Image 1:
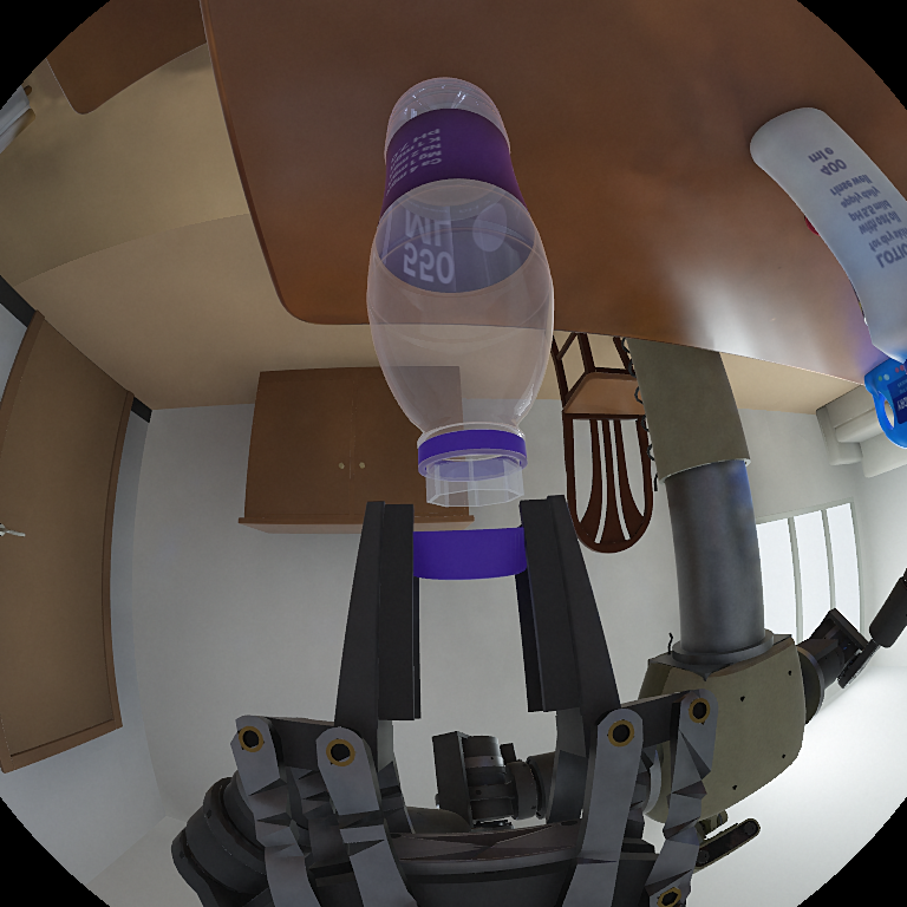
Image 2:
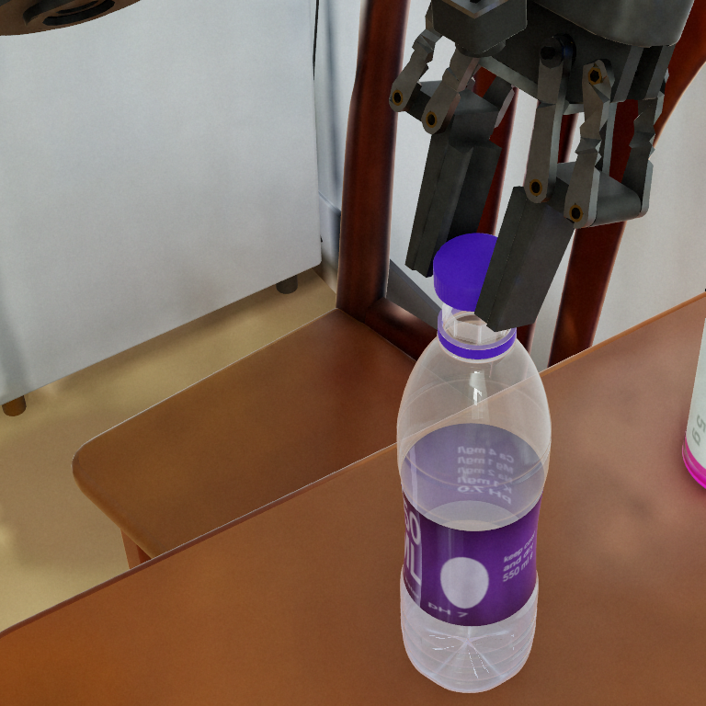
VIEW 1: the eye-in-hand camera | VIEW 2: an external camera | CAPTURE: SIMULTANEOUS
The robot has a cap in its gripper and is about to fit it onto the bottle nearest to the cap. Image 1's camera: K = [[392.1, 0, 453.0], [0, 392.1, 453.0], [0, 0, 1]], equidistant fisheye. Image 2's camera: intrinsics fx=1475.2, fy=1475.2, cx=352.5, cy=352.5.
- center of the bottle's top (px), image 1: [475, 498]
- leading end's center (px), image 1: [466, 529]
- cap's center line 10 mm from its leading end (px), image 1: [468, 566]
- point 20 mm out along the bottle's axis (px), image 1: [479, 570]
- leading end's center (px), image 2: [476, 281]
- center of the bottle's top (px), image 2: [477, 304]
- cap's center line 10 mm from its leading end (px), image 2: [474, 263]
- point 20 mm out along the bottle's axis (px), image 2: [478, 265]
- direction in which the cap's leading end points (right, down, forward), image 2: [0.13, 0.68, 0.72]
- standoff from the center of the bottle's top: 9 mm
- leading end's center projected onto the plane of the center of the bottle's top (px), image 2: [475, 298]
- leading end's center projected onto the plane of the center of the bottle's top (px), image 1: [464, 498]
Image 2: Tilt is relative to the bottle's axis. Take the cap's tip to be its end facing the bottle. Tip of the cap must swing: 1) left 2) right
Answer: 1
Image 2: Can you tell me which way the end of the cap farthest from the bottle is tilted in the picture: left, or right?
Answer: Left
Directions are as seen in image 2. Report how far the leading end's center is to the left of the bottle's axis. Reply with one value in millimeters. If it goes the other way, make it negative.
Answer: +1
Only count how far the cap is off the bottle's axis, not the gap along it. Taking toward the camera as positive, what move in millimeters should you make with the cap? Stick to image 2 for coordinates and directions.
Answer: 3 mm
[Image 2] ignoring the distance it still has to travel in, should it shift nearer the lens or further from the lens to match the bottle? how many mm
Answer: nearer the lens, 3 mm
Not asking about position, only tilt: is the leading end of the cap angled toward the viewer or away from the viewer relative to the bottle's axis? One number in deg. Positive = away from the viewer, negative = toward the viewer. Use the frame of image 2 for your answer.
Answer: +3
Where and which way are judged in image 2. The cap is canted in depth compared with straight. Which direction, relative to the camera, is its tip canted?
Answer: Away from the camera
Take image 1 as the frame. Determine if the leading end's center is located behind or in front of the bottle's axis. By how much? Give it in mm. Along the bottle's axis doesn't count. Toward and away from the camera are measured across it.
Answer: in front, 2 mm
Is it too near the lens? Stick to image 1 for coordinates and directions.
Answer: Yes
